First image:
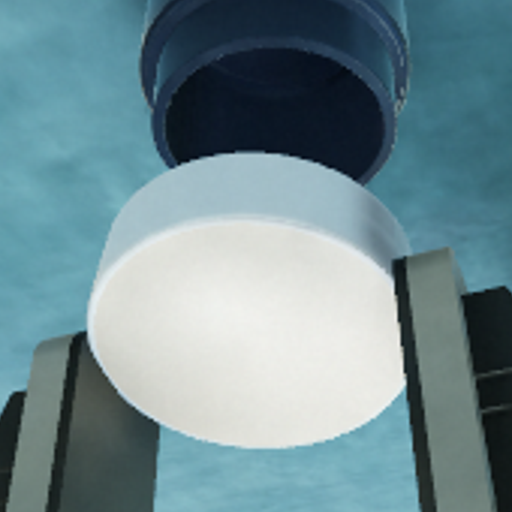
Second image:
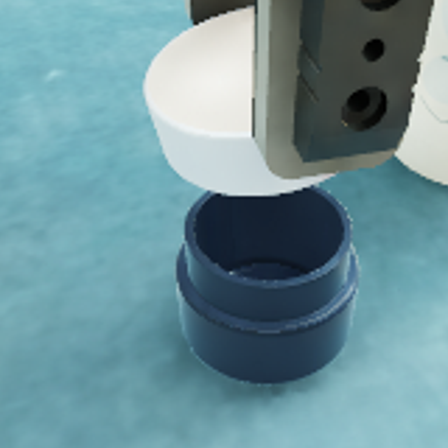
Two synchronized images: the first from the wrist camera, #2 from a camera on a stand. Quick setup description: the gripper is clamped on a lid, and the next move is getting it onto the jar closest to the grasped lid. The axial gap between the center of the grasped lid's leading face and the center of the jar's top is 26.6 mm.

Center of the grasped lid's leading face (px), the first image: (259, 278)
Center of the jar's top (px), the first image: (274, 133)
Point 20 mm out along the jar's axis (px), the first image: (273, 239)
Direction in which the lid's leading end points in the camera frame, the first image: [0.04, -0.65, 0.76]
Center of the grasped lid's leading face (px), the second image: (270, 122)
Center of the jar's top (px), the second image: (269, 225)
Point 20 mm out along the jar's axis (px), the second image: (270, 147)
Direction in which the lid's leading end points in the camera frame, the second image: [0.12, 0.62, 0.77]
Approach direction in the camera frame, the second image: [-0.06, 0.66, 0.75]
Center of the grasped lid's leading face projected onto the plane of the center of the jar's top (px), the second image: (268, 231)
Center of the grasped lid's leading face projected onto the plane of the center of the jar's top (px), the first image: (262, 133)

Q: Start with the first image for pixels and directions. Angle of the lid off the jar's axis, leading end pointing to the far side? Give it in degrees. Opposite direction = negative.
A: 10.4

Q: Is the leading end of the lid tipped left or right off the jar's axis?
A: Right

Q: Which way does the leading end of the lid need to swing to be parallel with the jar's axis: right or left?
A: Left
